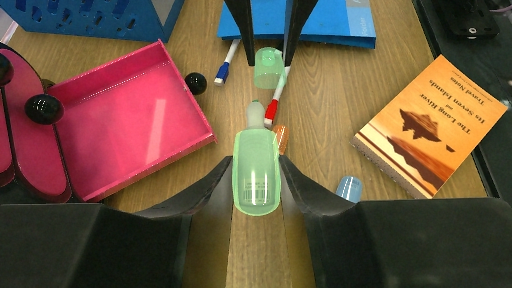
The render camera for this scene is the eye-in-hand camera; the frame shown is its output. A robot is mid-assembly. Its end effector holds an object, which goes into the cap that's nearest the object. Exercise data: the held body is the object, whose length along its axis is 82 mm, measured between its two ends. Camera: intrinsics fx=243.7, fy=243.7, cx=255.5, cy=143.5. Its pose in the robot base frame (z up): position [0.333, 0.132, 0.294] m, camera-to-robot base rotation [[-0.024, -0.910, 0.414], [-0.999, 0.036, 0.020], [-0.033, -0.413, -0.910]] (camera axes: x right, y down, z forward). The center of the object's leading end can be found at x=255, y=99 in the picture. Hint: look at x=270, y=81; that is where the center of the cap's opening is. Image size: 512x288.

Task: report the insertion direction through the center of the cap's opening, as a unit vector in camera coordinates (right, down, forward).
[-0.02, -0.81, 0.59]
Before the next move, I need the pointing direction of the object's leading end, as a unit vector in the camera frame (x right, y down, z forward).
[-0.01, -0.79, 0.61]
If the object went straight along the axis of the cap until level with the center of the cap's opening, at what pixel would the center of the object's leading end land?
x=254, y=80
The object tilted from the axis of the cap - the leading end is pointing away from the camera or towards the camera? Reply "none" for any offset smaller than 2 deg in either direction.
none
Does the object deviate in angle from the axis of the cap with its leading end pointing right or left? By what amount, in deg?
0.3 deg right
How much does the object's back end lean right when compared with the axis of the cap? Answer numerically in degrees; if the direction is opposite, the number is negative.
-0.3
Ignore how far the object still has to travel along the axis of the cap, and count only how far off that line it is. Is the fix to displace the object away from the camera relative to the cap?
Yes
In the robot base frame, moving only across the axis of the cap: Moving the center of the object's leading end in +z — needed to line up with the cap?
no
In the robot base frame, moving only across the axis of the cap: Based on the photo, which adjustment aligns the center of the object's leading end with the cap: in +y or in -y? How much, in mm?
11.6 mm -y
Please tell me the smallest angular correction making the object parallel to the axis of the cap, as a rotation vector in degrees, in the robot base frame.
[0, -1, 0]
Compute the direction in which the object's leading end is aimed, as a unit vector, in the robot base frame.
[0.97, -0.01, -0.22]
